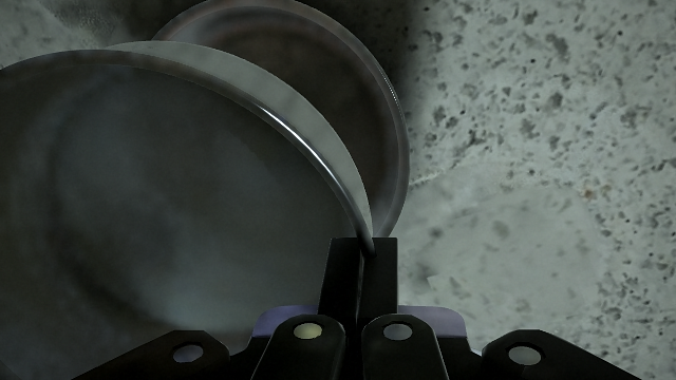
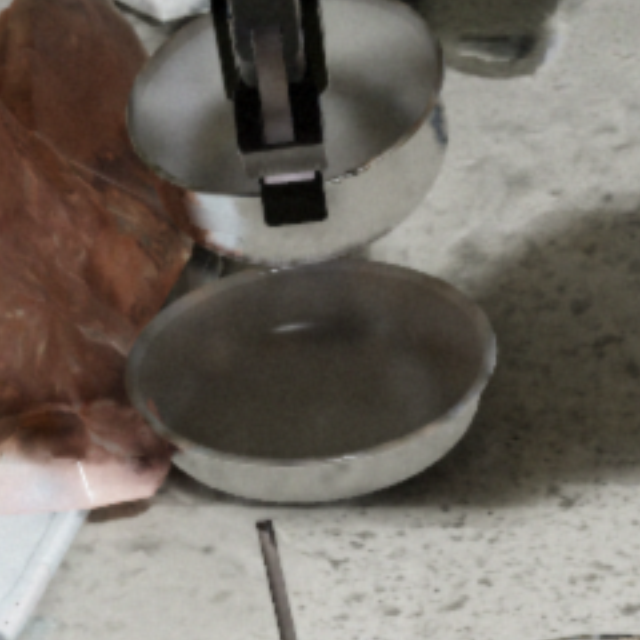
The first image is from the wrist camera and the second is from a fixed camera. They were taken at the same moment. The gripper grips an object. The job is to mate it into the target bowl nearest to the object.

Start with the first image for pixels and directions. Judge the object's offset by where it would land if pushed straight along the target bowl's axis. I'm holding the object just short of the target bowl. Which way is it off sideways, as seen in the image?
Right.

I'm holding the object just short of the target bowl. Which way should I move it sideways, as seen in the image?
Left.

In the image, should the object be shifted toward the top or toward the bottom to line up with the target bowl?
Toward the bottom

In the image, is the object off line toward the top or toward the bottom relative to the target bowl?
Toward the top

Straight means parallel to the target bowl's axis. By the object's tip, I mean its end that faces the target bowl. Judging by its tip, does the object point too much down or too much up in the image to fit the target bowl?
up

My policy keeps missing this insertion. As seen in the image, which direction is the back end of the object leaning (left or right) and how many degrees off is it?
Right, 9 degrees

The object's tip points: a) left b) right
a
